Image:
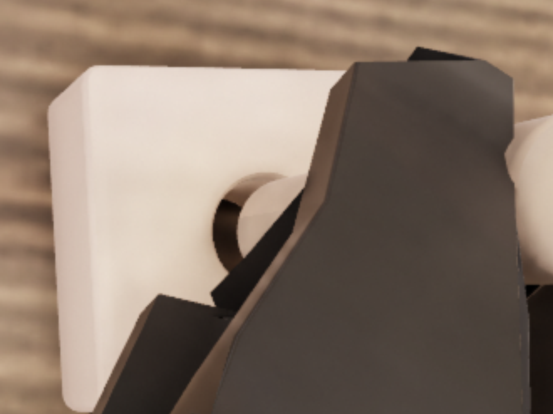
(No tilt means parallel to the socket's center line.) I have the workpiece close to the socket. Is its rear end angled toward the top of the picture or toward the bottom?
Bottom
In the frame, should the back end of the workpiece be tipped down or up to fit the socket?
up
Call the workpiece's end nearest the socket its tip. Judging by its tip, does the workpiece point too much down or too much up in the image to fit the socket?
up
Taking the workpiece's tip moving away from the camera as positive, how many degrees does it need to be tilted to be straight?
-3°
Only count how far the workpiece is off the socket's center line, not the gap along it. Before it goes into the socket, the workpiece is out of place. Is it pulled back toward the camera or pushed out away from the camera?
Pushed out
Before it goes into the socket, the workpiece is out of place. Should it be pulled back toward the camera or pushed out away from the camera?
Pulled back
